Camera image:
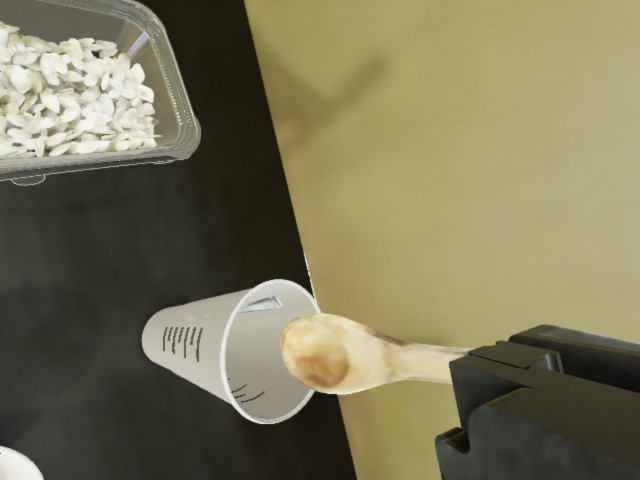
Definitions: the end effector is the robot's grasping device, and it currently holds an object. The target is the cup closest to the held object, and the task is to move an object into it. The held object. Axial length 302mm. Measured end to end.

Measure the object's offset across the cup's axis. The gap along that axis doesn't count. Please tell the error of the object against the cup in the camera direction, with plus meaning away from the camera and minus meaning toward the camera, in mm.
-8 mm
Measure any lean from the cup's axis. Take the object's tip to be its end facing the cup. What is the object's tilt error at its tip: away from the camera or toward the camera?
The tip is off by 9° away from the camera.
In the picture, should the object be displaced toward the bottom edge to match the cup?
No
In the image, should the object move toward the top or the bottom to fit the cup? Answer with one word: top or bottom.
top
